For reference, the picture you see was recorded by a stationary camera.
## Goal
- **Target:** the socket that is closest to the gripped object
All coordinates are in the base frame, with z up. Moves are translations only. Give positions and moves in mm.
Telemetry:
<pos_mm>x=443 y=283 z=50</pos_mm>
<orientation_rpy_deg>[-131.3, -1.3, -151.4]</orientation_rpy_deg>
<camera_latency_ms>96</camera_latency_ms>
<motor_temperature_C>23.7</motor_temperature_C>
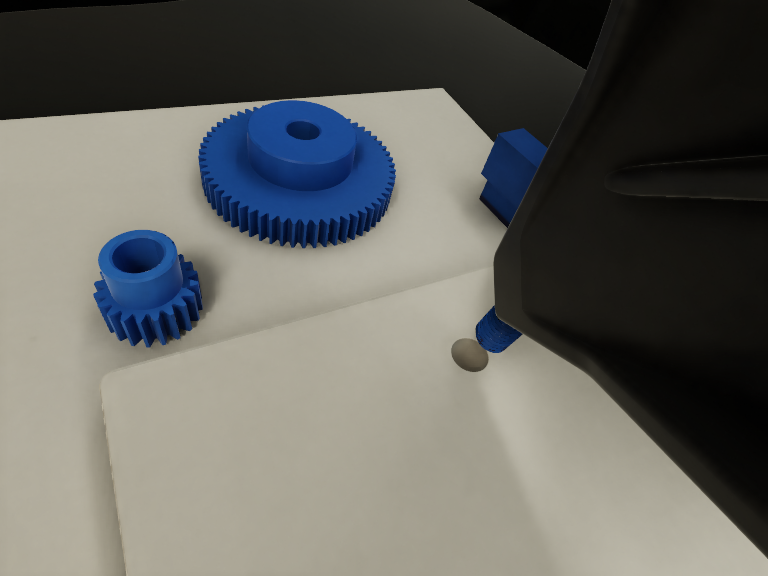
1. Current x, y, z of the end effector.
x=443 y=283 z=50
